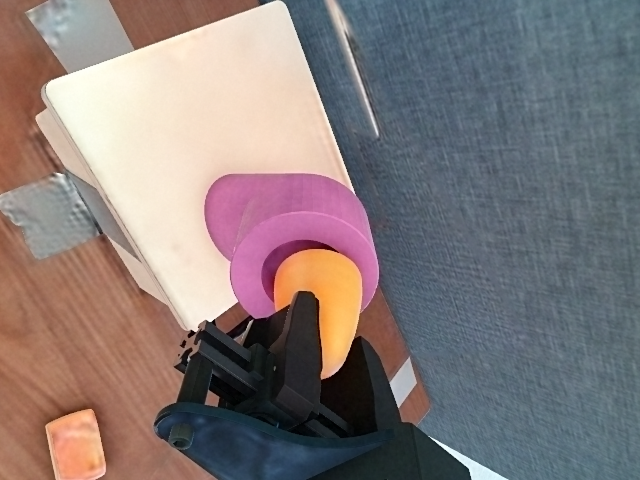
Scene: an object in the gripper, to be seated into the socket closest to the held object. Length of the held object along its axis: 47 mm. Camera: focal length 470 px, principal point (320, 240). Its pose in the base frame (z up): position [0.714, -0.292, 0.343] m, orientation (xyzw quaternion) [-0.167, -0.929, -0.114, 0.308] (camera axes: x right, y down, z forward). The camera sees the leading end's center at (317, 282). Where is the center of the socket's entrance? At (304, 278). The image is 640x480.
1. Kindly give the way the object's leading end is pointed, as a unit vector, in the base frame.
[-0.65, -0.28, -0.70]

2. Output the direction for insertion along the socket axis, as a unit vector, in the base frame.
[-0.64, -0.20, -0.74]

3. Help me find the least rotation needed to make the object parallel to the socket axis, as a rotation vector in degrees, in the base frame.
[4, -2, -3]

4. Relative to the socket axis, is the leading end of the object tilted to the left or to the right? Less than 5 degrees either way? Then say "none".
none

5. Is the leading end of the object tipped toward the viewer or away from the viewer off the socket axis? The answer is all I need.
Toward
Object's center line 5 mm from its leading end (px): (317, 291)
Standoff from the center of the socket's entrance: 3.5 mm
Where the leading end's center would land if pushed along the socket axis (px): (317, 278)
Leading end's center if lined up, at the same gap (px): (304, 283)
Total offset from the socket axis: 5.4 mm
